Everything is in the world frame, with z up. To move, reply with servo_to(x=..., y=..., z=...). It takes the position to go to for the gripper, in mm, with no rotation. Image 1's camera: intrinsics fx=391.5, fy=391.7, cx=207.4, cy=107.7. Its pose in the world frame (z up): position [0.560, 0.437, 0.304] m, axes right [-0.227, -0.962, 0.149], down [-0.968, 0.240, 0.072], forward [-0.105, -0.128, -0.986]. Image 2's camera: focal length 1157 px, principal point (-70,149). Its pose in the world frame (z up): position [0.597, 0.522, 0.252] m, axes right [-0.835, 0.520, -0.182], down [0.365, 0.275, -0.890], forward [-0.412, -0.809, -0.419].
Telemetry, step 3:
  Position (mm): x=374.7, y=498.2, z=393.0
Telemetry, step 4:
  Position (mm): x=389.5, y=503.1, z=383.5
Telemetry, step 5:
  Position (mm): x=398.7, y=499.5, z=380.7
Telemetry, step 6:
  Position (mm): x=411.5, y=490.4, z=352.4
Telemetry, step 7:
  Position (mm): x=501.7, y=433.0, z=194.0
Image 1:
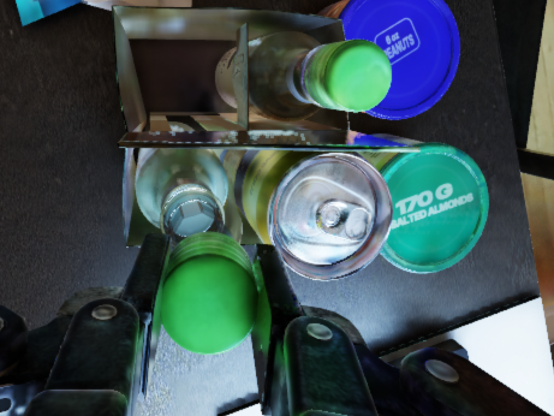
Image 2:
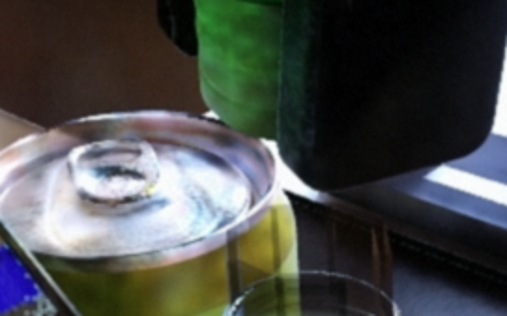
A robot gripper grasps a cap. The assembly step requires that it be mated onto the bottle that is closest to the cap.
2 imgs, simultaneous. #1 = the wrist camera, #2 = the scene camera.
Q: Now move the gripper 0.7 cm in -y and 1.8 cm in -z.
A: servo_to(x=501.7, y=426.0, z=176.0)
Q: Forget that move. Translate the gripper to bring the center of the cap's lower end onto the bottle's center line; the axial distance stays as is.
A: servo_to(x=504.0, y=432.7, z=194.0)
